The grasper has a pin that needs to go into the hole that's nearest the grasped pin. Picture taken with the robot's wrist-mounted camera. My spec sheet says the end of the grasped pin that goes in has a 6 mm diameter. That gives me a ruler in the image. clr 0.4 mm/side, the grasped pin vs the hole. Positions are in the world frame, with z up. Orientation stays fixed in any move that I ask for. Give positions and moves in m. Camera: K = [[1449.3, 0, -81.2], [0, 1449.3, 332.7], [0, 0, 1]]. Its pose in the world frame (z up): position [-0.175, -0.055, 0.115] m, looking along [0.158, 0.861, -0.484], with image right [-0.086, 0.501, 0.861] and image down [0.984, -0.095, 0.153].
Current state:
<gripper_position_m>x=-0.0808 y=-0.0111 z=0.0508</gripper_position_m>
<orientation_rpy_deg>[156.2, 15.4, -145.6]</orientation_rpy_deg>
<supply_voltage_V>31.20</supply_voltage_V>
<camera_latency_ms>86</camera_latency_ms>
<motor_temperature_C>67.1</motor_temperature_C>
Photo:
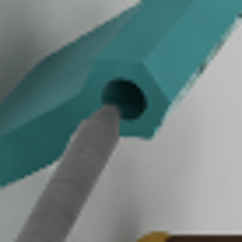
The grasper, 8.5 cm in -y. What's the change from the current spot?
x=0.0000 y=-0.0850 z=0.0000

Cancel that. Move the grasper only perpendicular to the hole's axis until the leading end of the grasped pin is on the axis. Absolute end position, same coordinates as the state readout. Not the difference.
x=-0.0789 y=-0.0100 z=0.0493
